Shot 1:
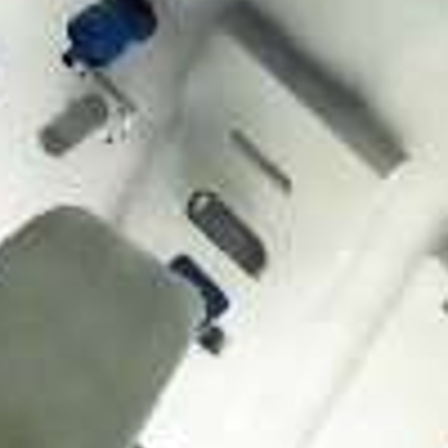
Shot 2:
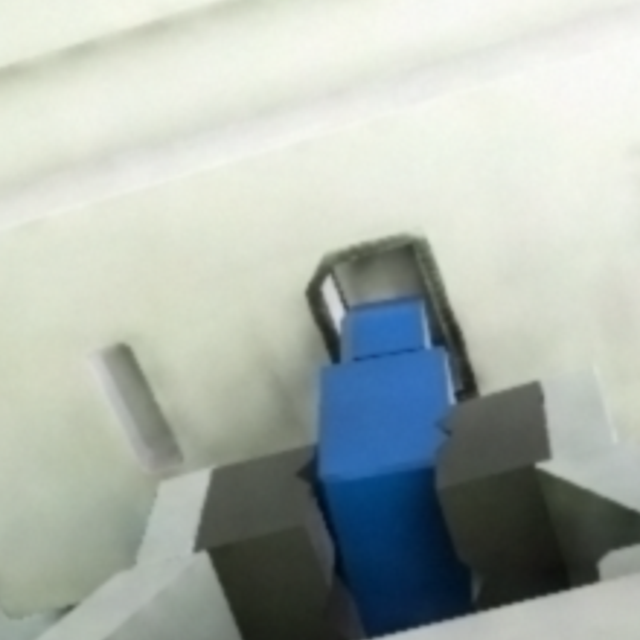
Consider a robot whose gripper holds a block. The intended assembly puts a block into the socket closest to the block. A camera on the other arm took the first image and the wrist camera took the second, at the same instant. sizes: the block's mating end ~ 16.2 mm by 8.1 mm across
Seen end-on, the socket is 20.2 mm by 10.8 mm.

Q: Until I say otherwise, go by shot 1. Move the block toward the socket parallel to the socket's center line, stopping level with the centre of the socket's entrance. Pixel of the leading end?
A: (242, 250)
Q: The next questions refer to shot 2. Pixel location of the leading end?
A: (393, 369)
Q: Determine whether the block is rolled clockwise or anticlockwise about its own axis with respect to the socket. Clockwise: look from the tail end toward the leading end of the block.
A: clockwise
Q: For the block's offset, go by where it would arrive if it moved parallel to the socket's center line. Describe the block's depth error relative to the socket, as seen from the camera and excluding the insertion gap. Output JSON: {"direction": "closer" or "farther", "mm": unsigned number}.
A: {"direction": "closer", "mm": 4.8}
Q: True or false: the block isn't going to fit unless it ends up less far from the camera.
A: False
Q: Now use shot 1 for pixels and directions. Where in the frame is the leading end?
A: (201, 284)
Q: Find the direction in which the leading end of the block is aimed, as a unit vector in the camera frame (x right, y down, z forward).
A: [0.68, -0.61, 0.41]
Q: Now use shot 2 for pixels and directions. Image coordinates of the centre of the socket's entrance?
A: (391, 333)
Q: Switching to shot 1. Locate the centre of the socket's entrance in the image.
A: (228, 233)
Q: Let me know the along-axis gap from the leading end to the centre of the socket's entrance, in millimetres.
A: 13.5 mm
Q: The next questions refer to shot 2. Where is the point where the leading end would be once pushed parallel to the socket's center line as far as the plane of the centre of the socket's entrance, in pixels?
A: (388, 295)
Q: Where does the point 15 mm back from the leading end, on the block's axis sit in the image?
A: (398, 464)
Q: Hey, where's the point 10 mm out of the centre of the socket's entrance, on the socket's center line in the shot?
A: (395, 388)
